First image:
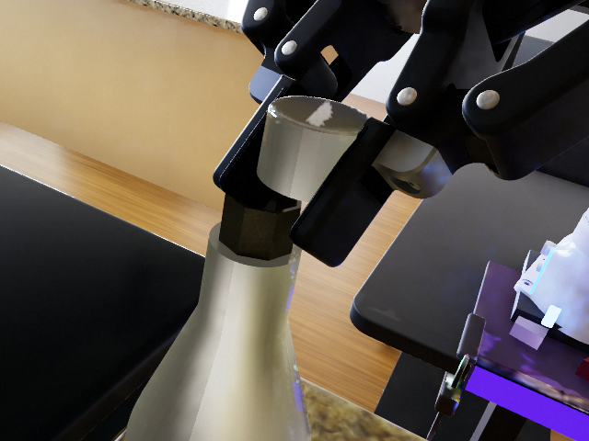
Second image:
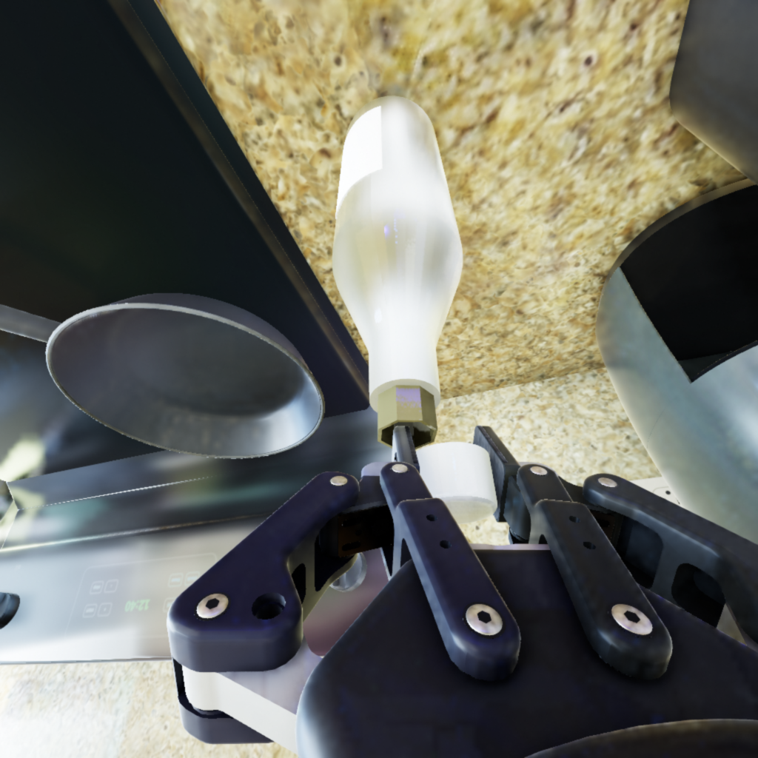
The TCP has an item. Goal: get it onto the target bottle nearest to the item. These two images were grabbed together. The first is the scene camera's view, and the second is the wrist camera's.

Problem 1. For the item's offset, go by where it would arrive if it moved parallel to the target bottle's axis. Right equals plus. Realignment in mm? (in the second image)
-15 mm
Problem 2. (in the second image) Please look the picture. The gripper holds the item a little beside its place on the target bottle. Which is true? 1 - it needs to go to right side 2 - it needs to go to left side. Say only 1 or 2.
2
